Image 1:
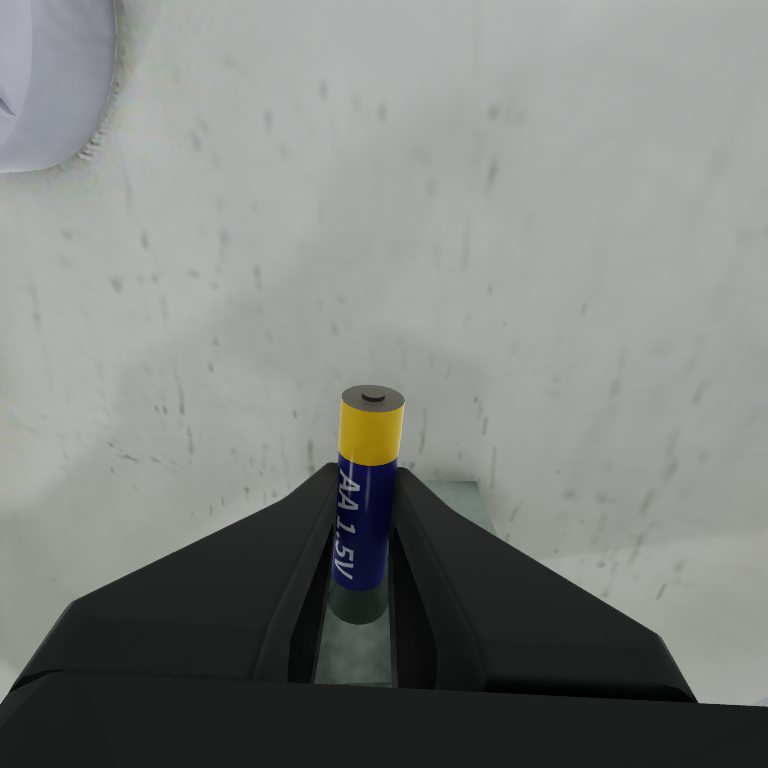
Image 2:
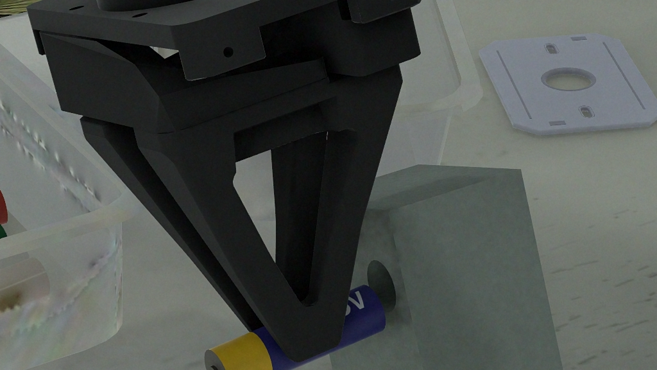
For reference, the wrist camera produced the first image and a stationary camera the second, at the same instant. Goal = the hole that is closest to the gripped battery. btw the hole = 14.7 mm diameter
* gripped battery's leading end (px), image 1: (358, 571)
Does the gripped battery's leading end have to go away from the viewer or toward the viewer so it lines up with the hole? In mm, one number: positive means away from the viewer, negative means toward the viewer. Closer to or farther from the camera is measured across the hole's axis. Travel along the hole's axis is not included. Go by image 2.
-1.1
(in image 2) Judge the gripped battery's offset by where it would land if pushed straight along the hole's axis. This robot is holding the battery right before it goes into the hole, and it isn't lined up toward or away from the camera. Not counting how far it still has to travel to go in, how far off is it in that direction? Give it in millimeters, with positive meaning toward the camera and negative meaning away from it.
-1.1 mm
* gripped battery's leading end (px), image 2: (372, 307)
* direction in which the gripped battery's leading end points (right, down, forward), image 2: [0.84, -0.33, 0.42]
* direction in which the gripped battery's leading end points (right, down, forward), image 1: [-0.09, 0.91, 0.40]
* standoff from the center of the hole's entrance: 4.1 mm
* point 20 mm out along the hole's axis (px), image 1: (364, 538)
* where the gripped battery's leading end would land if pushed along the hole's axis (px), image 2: (385, 303)
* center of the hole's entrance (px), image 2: (381, 286)
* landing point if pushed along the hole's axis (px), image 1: (357, 582)
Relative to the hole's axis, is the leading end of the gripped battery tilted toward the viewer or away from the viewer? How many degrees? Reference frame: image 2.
toward, 1.1°
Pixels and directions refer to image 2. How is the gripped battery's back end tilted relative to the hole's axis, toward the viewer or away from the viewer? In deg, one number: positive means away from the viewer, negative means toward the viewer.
+1.1
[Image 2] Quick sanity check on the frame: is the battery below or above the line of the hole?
Below
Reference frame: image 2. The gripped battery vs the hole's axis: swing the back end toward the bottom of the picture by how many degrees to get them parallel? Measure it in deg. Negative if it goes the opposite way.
-3.9
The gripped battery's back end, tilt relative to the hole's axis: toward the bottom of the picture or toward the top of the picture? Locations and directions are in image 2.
down
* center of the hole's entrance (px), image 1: (358, 598)
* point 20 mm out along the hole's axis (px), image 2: (317, 307)
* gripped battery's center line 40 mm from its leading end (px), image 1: (370, 432)
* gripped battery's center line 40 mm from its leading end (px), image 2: (245, 362)
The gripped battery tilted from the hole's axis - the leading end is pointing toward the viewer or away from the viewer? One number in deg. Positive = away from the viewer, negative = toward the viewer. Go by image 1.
-4.0
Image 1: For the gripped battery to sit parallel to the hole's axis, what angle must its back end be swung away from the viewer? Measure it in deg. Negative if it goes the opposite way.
-4.0
